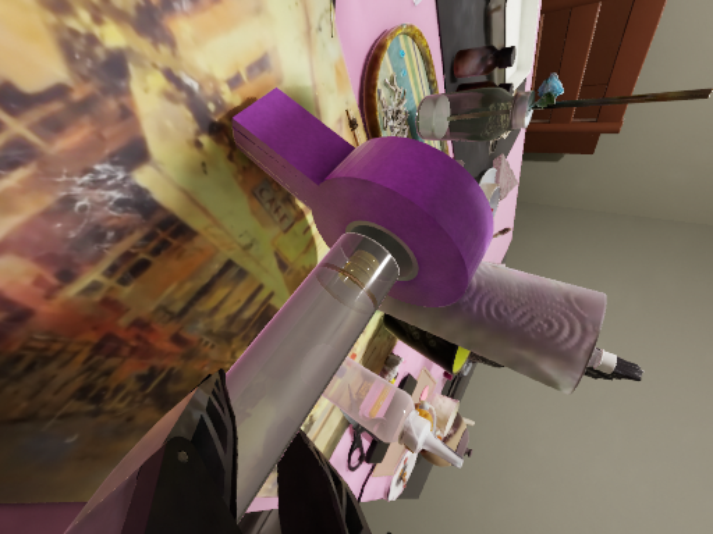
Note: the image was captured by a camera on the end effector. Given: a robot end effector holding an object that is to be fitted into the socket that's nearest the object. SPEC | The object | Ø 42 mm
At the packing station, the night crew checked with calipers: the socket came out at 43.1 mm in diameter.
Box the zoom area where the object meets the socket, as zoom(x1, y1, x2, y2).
zoom(160, 180, 460, 480)
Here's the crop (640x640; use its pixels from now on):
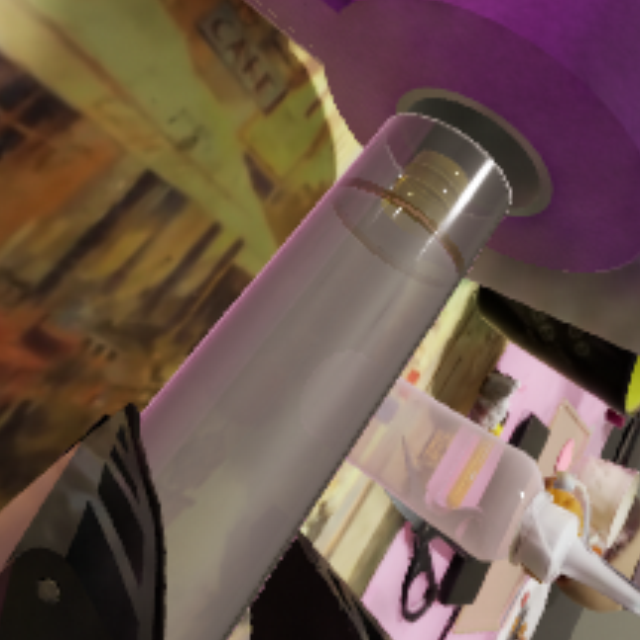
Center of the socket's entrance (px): [469, 156]
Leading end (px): [445, 168]
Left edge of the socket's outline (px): [407, 110]
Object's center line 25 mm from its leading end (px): [395, 236]
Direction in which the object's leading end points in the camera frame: [0.54, -0.72, 0.42]
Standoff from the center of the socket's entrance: 5.1 mm
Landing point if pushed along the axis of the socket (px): [454, 156]
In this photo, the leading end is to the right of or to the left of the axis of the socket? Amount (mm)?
3.5 mm left
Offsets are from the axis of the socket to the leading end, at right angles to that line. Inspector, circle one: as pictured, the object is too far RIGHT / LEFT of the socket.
Left
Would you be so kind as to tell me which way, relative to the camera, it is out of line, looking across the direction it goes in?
Away from the camera
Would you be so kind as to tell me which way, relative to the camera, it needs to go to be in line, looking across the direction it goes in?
Toward the camera
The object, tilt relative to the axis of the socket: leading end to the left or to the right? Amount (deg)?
0°
